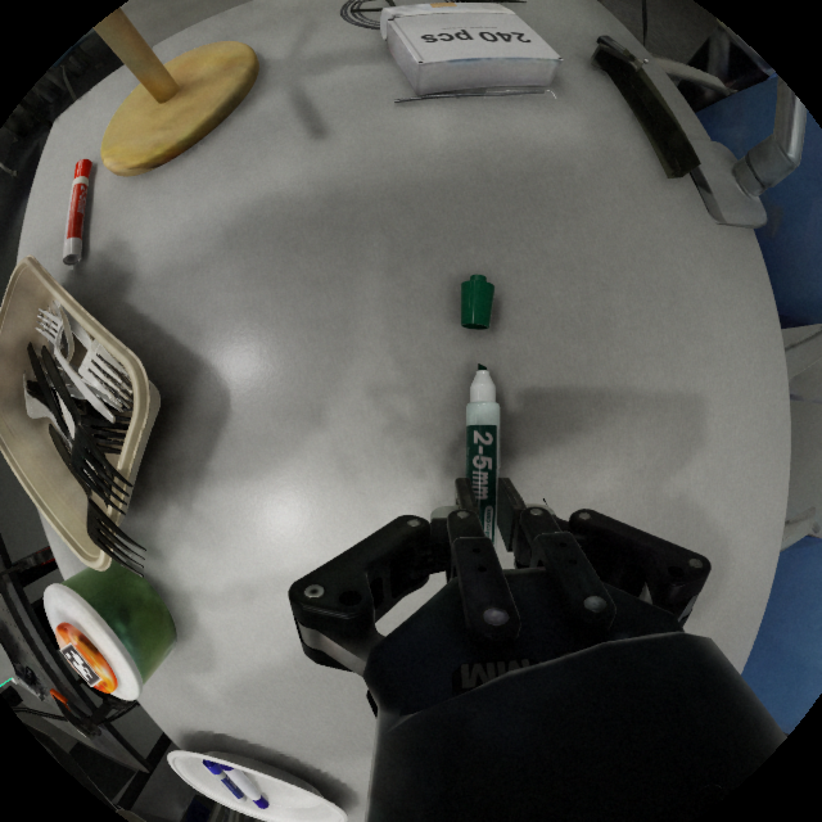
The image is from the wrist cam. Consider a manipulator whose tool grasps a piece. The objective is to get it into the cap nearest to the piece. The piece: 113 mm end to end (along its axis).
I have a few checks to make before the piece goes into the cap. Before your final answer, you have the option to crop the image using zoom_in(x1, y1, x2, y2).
zoom_in(430, 280, 580, 430)
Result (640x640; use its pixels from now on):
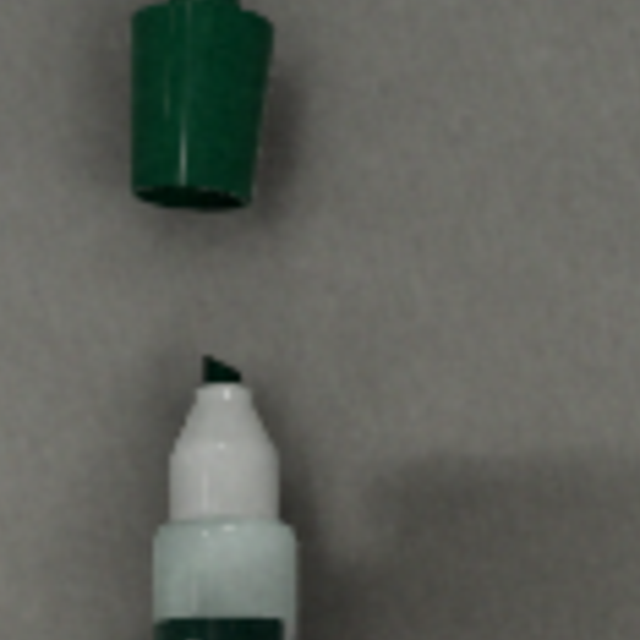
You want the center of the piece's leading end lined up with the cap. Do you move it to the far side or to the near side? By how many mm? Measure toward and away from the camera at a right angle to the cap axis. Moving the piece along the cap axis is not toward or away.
Hard to tell from this view: somewhere between 7 mm to the near side and 7 mm to the far side. I'd look again from closer, or from another side.
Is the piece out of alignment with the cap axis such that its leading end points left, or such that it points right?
Left
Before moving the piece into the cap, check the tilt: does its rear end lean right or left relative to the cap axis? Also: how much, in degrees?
Right, 6°
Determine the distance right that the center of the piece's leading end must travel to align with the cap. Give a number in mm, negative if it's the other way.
-5
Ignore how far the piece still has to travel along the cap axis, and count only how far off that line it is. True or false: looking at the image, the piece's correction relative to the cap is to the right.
False
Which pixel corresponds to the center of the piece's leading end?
(214, 355)
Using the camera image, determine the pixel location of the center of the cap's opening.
(190, 198)
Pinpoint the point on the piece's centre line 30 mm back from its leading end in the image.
(217, 595)
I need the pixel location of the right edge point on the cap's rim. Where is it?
(244, 203)
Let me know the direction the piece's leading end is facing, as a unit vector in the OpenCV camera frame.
[0.03, -0.99, 0.14]
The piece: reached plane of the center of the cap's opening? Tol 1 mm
No
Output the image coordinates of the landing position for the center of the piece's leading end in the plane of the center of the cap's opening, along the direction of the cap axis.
(226, 205)
